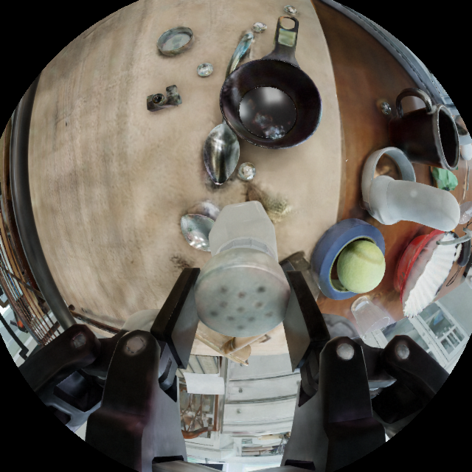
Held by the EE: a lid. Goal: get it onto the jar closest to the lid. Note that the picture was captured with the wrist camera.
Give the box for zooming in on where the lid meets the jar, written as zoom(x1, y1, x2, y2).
zoom(190, 210, 310, 330)
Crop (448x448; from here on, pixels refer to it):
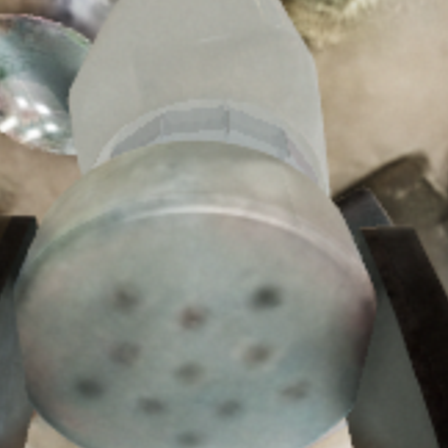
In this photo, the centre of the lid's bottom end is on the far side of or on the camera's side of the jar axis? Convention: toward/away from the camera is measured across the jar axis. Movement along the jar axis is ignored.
Camera's side
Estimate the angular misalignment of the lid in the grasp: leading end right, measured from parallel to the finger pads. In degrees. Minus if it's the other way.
-1
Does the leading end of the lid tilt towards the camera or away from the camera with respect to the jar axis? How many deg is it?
Away, 3°
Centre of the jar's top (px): (207, 239)
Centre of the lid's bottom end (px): (191, 284)
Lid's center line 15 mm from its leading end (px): (191, 362)
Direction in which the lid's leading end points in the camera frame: [0.03, -0.31, 0.95]
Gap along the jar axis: 15 mm
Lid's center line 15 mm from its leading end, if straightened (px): (191, 368)
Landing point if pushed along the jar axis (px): (192, 223)
